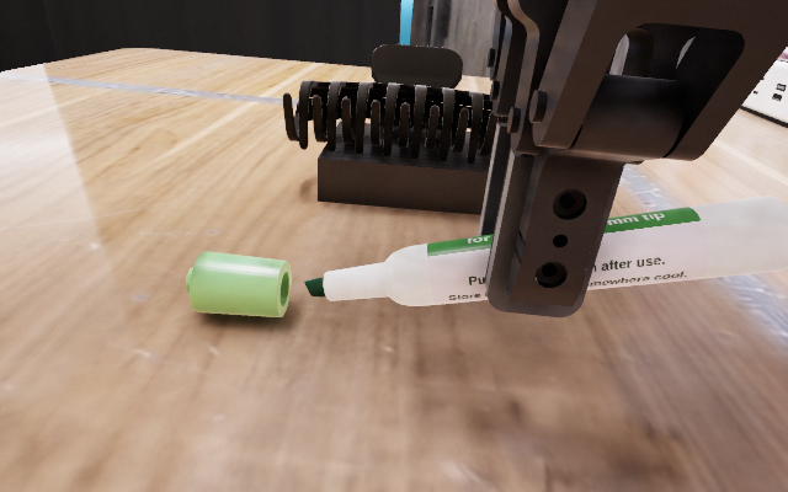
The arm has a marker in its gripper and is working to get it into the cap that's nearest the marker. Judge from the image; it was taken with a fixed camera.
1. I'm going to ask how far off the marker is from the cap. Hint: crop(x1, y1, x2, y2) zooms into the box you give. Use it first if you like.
crop(230, 190, 430, 390)
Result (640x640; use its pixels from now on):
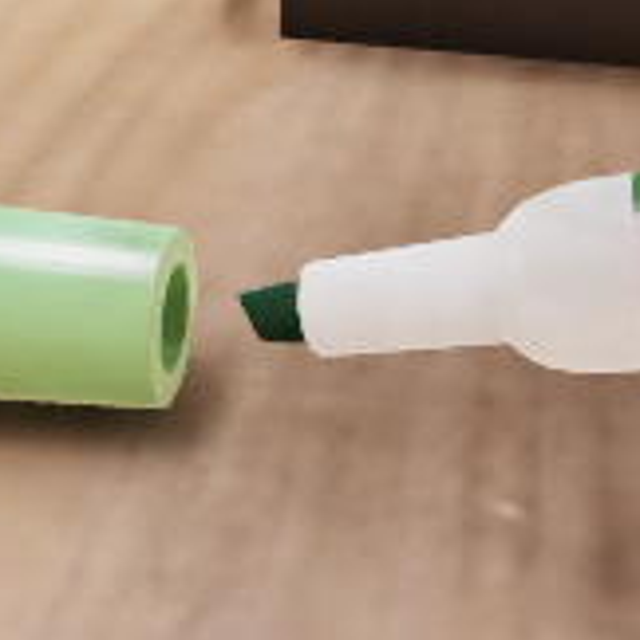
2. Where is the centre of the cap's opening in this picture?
(174, 318)
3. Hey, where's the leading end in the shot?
(237, 309)
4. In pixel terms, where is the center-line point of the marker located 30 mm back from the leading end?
(584, 268)
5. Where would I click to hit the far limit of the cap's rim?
(187, 318)
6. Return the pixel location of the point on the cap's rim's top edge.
(180, 262)
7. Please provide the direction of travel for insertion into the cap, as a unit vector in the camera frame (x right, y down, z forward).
[-1.00, -0.09, 0.03]
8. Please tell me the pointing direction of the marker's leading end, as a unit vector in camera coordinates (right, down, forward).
[-0.98, 0.13, 0.14]
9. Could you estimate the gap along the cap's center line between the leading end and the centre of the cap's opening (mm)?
5.6 mm
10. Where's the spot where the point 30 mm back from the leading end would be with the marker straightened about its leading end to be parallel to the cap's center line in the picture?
(588, 341)
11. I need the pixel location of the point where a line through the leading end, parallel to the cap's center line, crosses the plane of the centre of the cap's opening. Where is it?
(171, 303)
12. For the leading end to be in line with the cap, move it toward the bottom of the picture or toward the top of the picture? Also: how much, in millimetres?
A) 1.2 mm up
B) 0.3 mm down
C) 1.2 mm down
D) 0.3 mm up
C
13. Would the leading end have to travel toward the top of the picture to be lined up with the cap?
no
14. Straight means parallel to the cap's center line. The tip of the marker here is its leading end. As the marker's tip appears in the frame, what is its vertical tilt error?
Tip tilted down
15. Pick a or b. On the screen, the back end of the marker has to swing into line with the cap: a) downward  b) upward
a
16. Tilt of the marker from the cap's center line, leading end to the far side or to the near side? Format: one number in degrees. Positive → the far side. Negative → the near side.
8
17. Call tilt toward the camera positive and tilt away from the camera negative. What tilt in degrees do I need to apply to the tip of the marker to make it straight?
+8°
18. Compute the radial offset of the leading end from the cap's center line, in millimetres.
2.0 mm
